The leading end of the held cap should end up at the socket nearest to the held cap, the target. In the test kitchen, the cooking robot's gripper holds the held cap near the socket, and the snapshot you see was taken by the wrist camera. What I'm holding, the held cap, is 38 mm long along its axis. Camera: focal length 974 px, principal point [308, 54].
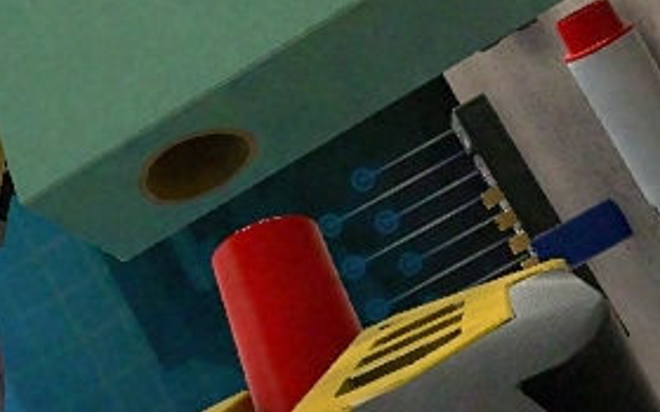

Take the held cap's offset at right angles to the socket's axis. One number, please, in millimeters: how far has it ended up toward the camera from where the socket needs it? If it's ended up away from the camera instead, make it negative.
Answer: +9.0 mm
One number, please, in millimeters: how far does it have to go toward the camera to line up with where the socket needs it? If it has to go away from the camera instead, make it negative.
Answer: -9.0 mm
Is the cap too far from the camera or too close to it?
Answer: Too close to the camera, by 9.0 mm.
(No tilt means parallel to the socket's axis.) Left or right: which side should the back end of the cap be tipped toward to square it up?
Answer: Right
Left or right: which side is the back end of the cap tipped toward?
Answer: Left
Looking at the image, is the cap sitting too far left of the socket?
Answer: No
